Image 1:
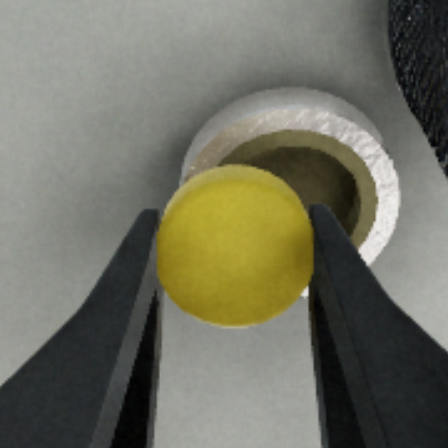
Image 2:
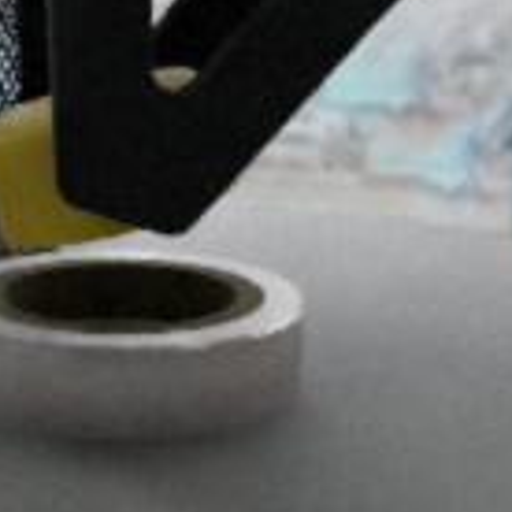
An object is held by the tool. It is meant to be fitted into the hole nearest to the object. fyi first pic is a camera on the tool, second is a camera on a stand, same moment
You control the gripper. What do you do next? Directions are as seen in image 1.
Swing the object's tail end 14.8° farther from the camera, pivoting on its leading end. Shift the object 11 mm right and 3 mm farther from the camera. Then guide it straight in.
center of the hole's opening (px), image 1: [290, 210]
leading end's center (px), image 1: [234, 237]
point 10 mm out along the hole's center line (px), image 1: [293, 234]
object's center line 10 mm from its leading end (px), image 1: [235, 253]
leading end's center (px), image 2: [119, 204]
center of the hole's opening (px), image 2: [119, 292]
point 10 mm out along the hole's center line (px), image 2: [119, 215]
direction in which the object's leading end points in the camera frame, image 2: [0.25, 0.94, 0.23]
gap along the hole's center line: 14 mm
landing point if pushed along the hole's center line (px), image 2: [118, 318]
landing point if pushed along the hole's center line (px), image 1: [234, 203]

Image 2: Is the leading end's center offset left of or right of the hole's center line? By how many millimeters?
0 mm
